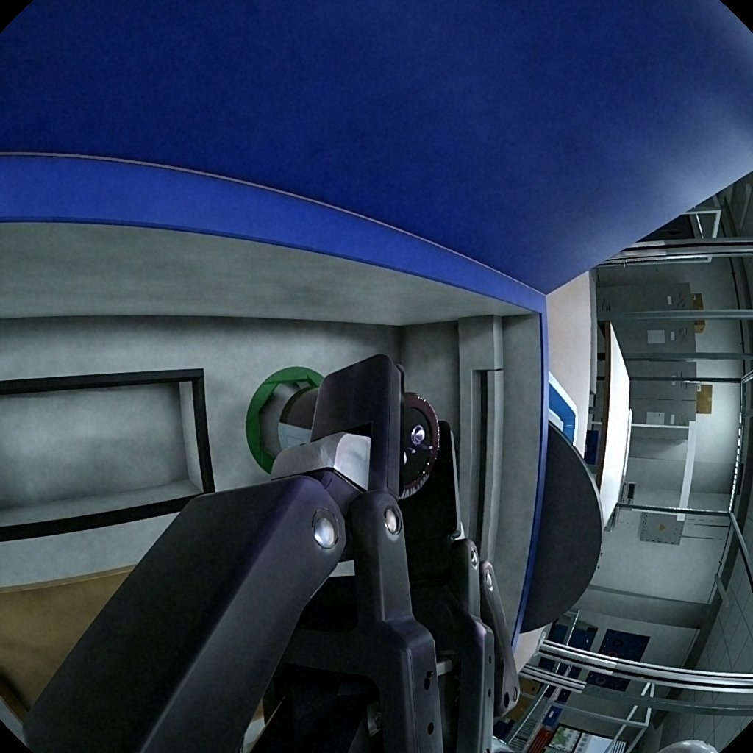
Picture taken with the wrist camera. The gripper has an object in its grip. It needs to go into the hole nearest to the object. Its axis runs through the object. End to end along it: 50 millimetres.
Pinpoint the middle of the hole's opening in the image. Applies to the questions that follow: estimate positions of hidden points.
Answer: [297, 424]
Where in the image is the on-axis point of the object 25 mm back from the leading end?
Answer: [357, 436]
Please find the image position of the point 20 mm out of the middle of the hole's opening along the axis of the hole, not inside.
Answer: [330, 430]
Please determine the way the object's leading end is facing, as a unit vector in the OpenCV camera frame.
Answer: [-0.72, -0.02, 0.70]
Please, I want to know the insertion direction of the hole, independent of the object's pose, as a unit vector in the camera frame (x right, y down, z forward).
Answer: [-0.72, -0.01, 0.69]
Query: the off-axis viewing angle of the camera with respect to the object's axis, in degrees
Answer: 36.4
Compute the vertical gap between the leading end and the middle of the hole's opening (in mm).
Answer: 6.9
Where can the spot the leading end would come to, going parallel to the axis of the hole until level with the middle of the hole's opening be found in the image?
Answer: [301, 424]
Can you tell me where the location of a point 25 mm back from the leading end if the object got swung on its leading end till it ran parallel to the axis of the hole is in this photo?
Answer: [357, 436]
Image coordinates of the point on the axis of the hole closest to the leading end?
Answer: [307, 426]
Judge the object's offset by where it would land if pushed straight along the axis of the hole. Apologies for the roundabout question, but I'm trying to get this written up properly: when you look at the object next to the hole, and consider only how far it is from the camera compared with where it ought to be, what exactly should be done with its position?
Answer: Move it closer to the camera
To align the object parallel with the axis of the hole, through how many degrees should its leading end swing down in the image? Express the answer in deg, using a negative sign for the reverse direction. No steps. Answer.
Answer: 0.5
